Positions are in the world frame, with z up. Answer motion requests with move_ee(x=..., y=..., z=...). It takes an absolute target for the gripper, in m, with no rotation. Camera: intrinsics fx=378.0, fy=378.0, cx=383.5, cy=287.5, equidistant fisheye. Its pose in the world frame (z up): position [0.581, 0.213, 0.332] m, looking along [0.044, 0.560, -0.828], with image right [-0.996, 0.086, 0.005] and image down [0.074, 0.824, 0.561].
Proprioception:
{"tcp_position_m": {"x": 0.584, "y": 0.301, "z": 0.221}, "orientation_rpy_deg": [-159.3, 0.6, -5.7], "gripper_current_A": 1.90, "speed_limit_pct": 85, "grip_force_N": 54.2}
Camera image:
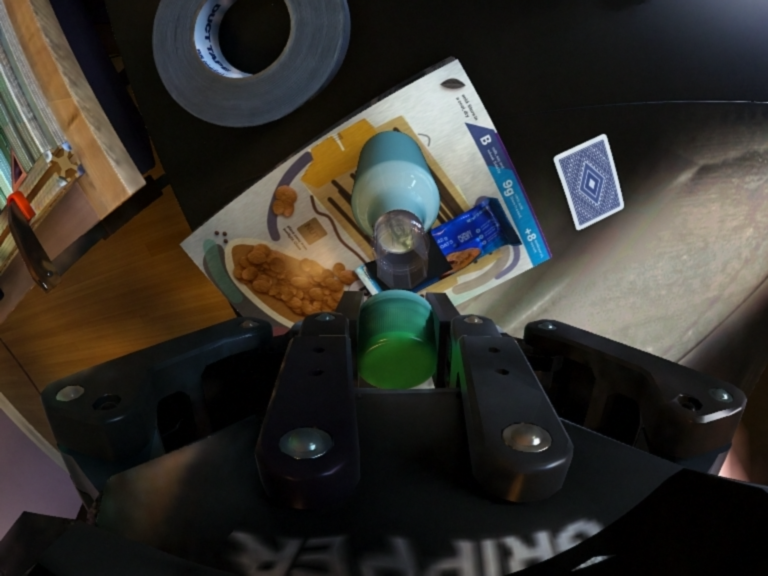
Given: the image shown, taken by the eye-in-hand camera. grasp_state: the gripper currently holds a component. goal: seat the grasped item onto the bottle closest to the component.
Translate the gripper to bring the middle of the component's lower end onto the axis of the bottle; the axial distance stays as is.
move_ee(x=0.580, y=0.297, z=0.221)
